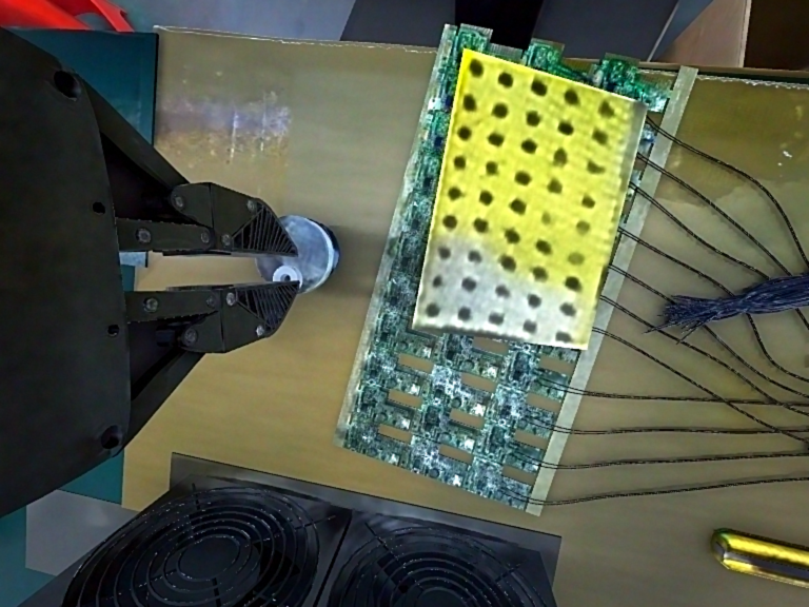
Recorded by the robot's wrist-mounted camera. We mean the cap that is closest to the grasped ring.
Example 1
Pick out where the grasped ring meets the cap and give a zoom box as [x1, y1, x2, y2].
[130, 160, 370, 400]
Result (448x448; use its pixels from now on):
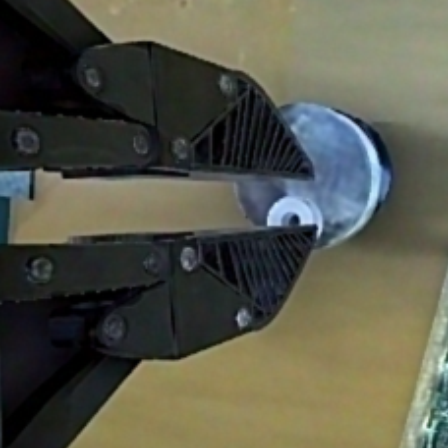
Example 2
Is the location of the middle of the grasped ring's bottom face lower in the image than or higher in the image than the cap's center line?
Lower
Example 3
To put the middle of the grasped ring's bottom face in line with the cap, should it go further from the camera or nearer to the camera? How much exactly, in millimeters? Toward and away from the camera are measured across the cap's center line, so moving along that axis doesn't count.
Further, 2.1 mm
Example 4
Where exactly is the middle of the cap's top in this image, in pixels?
[300, 176]
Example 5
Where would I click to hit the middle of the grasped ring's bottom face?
[298, 223]
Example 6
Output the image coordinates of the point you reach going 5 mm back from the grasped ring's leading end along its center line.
[290, 221]
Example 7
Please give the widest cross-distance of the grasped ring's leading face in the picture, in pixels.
52 px
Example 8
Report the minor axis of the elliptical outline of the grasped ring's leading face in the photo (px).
49 px
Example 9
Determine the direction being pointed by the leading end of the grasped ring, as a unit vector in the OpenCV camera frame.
[0.10, 0.02, 0.99]
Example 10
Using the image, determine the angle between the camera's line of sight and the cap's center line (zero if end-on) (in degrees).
26.1°
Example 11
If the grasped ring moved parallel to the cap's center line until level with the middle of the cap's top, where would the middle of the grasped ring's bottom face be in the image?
[305, 222]
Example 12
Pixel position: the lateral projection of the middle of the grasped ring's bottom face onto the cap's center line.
[292, 176]
